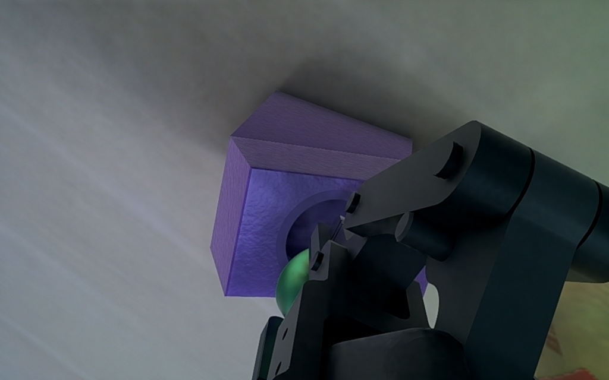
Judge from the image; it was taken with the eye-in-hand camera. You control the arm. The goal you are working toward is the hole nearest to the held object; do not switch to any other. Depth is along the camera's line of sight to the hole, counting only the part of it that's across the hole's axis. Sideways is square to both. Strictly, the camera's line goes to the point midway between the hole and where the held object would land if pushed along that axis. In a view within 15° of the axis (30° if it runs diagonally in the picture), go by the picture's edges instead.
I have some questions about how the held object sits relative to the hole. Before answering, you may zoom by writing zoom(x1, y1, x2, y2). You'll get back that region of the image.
zoom(150, 120, 410, 380)
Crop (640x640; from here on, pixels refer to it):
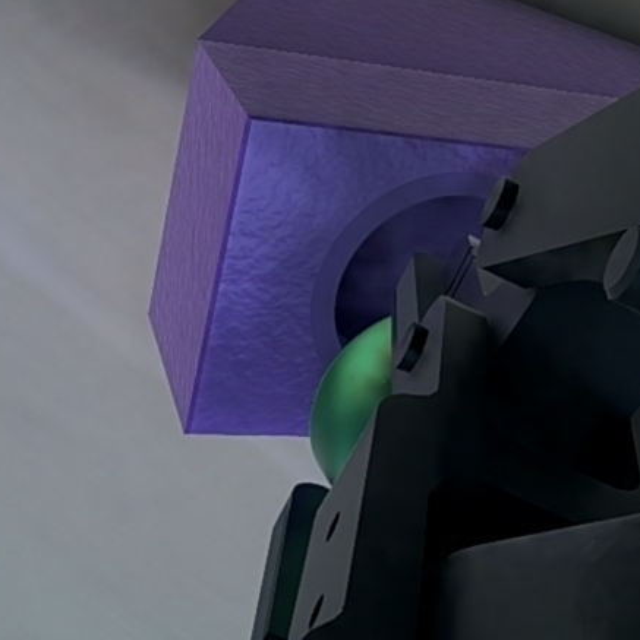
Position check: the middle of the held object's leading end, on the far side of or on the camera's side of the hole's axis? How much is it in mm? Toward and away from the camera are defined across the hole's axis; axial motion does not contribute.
1 mm to the far side
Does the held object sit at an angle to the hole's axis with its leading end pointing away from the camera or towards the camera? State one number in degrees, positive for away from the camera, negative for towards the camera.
-4
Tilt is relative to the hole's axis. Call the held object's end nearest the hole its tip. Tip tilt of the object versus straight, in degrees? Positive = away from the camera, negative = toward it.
-4°
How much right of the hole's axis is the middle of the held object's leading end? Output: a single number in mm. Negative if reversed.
-12
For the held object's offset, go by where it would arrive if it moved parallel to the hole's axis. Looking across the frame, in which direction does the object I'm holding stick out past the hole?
To the left.
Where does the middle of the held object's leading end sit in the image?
[410, 401]
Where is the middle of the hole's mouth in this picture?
[441, 298]
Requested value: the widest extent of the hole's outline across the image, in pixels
224
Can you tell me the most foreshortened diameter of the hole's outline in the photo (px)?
184
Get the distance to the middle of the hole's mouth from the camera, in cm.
18.8 cm
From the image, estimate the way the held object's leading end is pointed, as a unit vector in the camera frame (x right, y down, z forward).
[-0.39, -0.37, 0.84]
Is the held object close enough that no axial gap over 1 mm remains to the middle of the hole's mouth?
No
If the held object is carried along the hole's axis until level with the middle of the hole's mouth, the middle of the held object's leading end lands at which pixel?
[378, 350]
